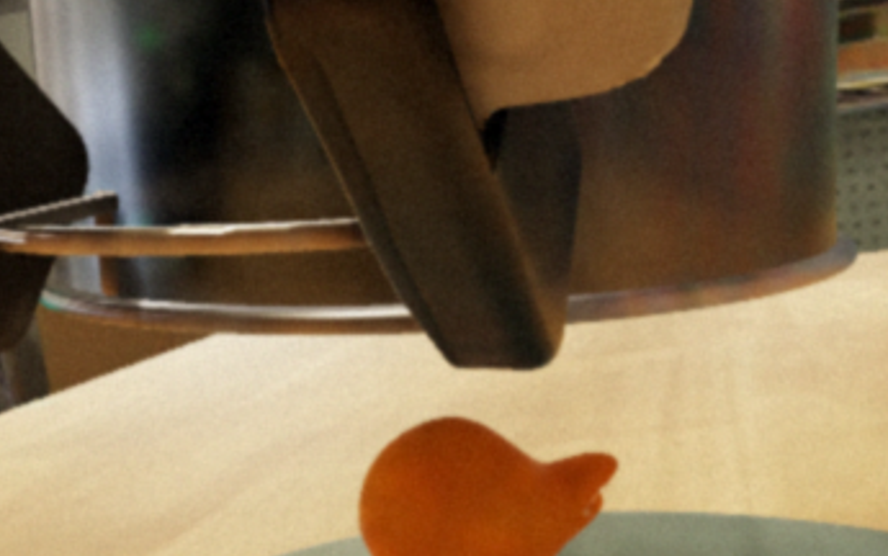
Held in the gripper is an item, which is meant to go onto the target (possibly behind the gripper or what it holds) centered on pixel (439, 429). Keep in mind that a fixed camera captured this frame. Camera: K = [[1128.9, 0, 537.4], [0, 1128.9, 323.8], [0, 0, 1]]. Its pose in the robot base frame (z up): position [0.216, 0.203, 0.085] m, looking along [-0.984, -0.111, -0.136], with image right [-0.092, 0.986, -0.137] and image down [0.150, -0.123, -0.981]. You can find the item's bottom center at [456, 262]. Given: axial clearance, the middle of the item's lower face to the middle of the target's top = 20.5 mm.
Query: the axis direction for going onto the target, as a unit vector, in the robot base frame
[0.00, 0.00, -1.00]

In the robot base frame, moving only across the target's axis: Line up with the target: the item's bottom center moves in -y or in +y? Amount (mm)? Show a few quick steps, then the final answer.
Move right ≈ -5.1 mm, along [-0.19, 0.98, 0.00]
Move away from the camera ≈ -0.5 mm, along [-0.98, -0.19, 0.00]
y: -5.1 × 0.98 + -0.5 × -0.19 = -4.9 mm
So: -y, 4.9 mm

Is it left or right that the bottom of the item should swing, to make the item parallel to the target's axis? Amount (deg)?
Right, 5 degrees

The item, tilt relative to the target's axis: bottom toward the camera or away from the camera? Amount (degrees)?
Away, 3 degrees

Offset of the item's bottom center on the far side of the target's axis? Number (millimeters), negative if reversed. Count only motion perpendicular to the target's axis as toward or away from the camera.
+0.5

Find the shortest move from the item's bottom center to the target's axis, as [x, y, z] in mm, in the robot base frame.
[1.5, -4.9, 0.0]

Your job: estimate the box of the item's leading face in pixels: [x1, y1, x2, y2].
[33, 221, 857, 341]

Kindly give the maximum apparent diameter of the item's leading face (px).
824 px

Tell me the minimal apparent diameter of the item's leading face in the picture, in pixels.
113 px

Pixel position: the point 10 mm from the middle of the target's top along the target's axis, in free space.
[427, 351]

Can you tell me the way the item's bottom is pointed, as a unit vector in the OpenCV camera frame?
[0.04, 0.98, 0.19]

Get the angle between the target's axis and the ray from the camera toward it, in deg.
78 degrees

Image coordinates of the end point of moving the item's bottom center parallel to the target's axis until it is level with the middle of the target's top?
[480, 422]
